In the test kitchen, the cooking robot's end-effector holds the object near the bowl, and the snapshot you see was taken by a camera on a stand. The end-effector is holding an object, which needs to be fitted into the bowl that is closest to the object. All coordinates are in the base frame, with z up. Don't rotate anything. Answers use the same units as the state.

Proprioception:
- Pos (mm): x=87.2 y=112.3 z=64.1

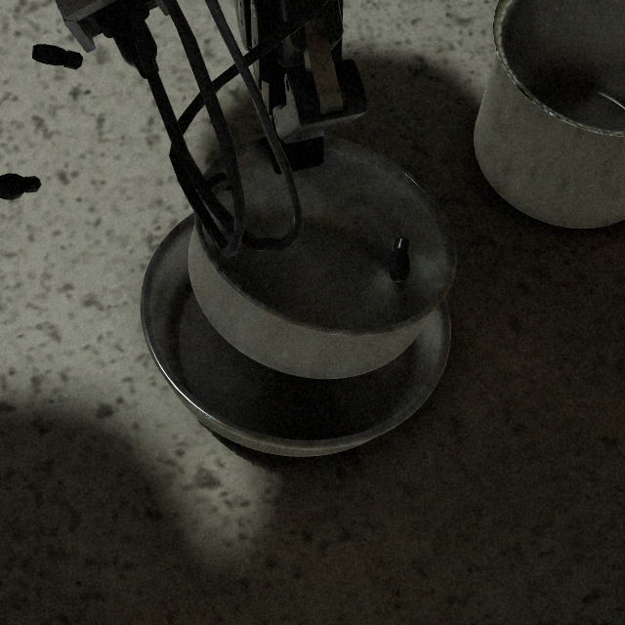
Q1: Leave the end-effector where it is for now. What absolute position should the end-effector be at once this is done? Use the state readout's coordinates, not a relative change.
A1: x=87.2 y=112.3 z=64.1
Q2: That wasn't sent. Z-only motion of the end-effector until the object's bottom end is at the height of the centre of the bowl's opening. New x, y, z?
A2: x=87.2 y=112.3 z=52.3
